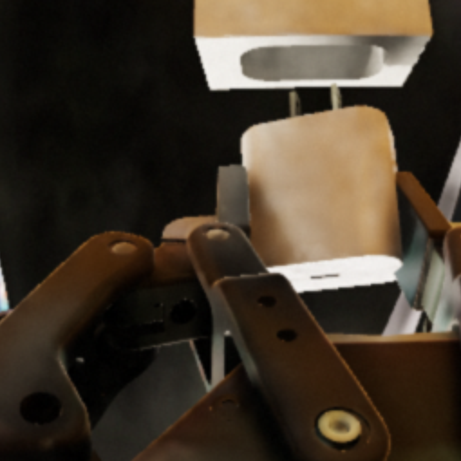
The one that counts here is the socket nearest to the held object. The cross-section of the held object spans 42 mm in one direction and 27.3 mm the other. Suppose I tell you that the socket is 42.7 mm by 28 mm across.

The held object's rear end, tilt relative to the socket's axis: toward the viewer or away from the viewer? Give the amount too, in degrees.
Toward, 14°
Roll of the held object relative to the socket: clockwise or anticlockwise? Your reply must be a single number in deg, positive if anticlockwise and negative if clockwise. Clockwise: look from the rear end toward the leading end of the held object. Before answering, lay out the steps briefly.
Across its leading end, its midline runs from (292, 94) to (337, 85)
Matched to the socket, that would run from (291, 90) to (338, 89)
So it's rolled about 19° anticlockwise
Answer: +19
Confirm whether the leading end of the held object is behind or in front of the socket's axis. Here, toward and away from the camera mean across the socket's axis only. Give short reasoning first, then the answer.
Leading end at (314, 90), socket at (313, 64)
Gap along the axis ≈ 6.0 mm
Pushed straight in, it lands at (313, 71)
Its miss has a component of 7.8 px away from the viewer
Scale that way ≈ 1.22 px/mm
Offset = 7.8 / 1.22 = 6.4 mm
Answer: Behind
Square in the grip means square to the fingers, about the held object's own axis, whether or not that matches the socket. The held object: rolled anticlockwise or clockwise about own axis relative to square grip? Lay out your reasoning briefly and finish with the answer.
Across its leading end, its midline runs from (292, 94) to (337, 85)
Square in the fingers, that would run from (291, 89) to (337, 91)
So it's rolled about 25° anticlockwise
Answer: Anticlockwise
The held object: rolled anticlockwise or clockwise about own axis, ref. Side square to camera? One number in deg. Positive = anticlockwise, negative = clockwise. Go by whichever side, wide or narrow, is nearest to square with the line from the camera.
+14
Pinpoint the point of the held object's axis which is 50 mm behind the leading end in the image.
(324, 249)
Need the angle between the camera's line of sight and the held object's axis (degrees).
57°
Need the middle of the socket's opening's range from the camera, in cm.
18.0 cm
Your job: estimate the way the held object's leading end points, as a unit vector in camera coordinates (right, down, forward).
[0.01, -0.93, 0.38]
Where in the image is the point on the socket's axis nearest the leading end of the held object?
(314, 82)
